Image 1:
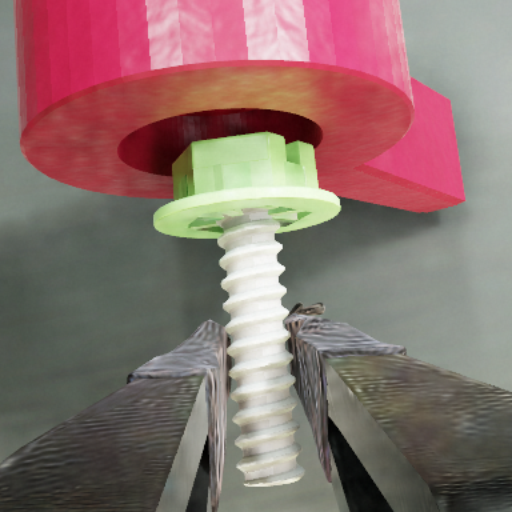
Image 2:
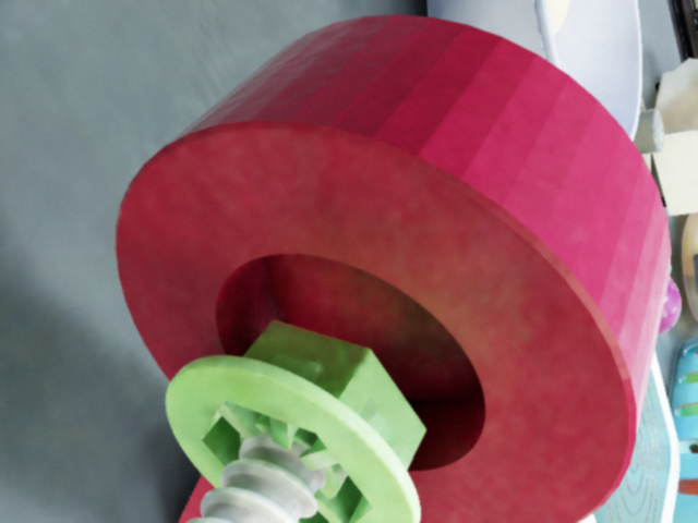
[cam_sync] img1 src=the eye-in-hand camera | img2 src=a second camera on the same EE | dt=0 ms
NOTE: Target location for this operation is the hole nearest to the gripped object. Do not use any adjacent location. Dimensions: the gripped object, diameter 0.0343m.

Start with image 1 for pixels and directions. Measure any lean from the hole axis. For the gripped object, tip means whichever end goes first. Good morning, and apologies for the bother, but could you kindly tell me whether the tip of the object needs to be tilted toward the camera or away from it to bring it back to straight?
Away

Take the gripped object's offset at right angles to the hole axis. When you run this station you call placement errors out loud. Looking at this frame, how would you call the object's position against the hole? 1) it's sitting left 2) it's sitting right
2

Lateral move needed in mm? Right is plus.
-3.6 mm

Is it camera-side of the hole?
No.
